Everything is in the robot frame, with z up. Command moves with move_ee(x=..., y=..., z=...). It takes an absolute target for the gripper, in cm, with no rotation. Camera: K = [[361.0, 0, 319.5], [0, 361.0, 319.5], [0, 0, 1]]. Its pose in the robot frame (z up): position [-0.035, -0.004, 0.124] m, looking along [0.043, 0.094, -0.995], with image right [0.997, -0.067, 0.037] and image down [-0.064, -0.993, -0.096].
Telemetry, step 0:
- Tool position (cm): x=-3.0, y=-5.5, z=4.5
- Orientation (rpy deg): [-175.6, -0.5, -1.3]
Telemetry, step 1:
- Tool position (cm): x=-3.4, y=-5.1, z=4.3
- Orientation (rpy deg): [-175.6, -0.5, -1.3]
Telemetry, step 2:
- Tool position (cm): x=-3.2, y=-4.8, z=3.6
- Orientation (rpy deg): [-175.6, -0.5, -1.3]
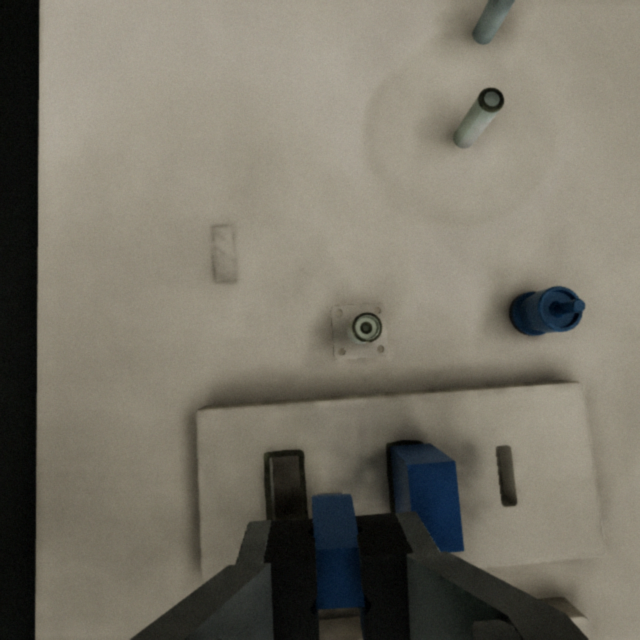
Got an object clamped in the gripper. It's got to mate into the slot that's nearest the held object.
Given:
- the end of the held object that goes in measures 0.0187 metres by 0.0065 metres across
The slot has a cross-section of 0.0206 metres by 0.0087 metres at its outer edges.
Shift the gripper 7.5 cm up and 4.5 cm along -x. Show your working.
Now at x=-3.2, y=-4.8, z=3.6
Move by x=-4.5, y=0.0, z=7.5
x: -3.2 - 4.5 = -7.7
y: -4.8 + 0.0 = -4.8
z: 3.6 + 7.5 = 11.1
Final answer: move_ee(x=-7.7, y=-4.8, z=11.1)
